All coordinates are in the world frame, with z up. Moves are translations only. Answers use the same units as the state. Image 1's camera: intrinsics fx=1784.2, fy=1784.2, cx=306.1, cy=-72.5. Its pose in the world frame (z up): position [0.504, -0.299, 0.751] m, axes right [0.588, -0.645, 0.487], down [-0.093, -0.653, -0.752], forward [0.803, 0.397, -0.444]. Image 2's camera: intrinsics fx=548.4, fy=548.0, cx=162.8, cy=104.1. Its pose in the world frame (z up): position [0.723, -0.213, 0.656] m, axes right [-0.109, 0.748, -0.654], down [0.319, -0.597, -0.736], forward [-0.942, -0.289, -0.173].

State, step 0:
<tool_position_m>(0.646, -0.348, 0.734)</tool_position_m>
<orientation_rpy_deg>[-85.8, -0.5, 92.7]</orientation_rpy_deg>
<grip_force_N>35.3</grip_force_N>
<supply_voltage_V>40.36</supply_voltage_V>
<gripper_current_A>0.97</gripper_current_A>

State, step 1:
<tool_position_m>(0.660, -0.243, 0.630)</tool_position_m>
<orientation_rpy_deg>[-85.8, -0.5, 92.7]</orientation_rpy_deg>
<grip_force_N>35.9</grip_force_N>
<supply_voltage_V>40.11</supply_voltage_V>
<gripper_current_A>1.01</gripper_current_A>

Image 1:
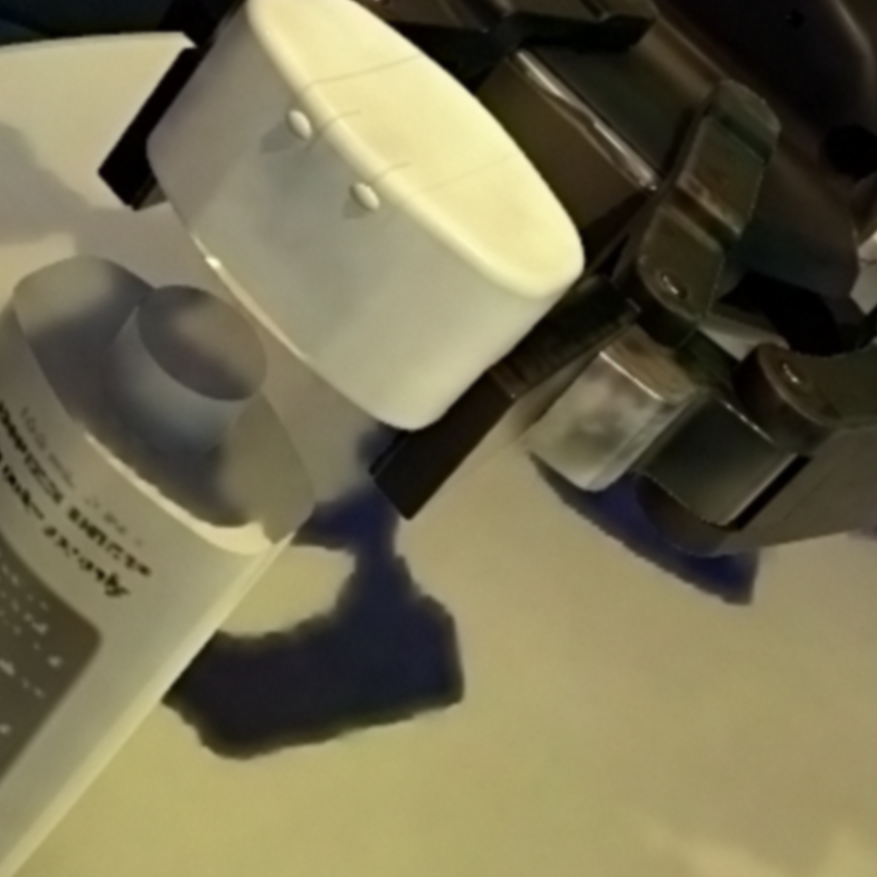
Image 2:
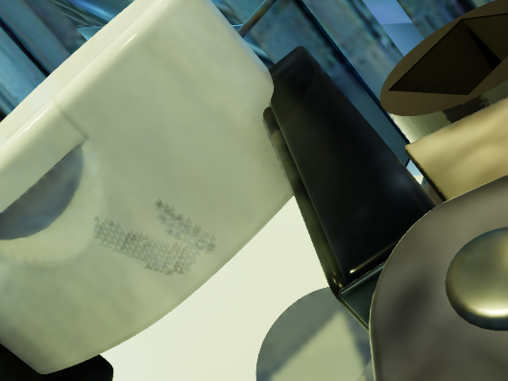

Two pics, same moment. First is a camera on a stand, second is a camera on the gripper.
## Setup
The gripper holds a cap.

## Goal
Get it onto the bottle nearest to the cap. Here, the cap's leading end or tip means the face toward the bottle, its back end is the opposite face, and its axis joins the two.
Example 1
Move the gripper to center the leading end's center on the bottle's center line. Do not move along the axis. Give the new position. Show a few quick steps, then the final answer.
Now at (0.660, -0.243, 0.630)
Move by (0.003, 0.006, 0.000)
x: 0.660 + 0.003 = 0.663
y: -0.243 + 0.006 = -0.237
z: 0.630 + 0.000 = 0.630
Answer: (0.663, -0.237, 0.630)

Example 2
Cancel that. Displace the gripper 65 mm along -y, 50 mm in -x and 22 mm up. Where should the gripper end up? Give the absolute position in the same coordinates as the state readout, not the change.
(0.610, -0.308, 0.652)
